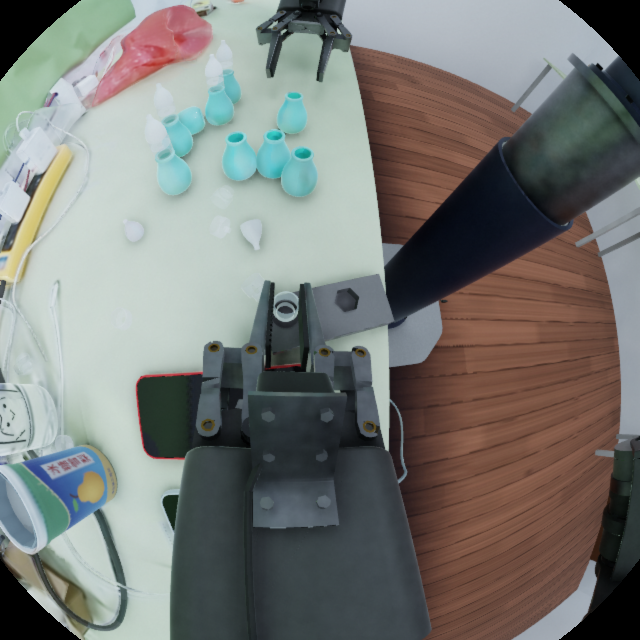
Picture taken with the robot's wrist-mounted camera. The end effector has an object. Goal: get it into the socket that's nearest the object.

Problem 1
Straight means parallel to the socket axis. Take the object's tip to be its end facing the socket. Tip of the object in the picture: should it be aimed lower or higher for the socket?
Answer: higher
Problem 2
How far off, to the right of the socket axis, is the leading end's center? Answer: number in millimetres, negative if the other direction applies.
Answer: -0.2
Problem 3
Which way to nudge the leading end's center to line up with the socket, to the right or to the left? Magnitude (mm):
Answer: right, 0.2 mm
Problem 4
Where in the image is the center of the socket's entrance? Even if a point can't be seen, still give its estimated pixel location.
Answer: (285, 314)
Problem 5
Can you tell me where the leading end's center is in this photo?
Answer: (285, 313)
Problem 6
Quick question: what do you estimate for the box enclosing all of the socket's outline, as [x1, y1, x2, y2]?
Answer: [271, 300, 299, 328]
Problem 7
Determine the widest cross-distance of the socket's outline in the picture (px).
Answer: 28 px
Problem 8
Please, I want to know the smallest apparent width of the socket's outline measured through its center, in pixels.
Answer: 27 px
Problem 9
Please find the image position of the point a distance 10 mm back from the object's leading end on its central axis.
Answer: (285, 308)
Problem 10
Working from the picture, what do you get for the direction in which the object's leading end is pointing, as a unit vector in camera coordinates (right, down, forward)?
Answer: [-0.15, 0.42, 0.89]
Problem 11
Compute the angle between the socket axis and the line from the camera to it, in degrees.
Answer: 13 deg
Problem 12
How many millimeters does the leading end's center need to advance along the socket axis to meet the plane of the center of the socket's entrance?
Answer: Unclear when looking along the axis: about 0 to 15 mm. A look from the side would help.
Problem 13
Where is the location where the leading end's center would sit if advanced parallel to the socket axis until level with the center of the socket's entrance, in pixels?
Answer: (285, 314)
